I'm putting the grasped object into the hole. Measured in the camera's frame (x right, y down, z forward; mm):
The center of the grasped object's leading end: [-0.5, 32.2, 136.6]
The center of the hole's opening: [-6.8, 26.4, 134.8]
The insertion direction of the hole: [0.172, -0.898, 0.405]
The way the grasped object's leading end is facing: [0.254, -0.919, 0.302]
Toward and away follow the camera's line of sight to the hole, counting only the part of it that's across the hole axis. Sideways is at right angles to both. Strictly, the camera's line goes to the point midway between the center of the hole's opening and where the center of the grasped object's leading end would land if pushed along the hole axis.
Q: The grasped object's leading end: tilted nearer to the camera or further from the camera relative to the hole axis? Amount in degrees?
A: Nearer, 6°
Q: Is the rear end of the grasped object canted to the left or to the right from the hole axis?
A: Left
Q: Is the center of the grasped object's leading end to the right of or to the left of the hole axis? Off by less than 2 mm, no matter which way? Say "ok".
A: Right
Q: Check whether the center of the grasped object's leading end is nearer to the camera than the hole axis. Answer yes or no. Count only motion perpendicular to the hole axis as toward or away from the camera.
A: No
